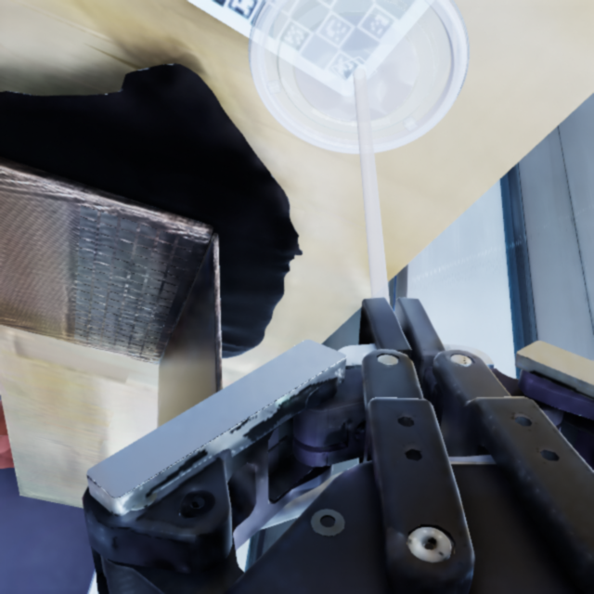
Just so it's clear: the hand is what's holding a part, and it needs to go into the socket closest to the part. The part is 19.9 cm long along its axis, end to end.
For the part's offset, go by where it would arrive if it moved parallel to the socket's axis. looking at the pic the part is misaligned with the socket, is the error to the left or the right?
to the right
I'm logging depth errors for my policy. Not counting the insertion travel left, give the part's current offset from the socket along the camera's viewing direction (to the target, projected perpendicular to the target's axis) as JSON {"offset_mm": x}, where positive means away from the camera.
{"offset_mm": -3.6}
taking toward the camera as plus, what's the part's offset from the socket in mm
+3.6 mm
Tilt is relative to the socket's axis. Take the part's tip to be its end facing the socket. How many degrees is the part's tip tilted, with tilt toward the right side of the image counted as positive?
-7°
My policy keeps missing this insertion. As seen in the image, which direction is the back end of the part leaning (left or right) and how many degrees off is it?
Right, 7 degrees
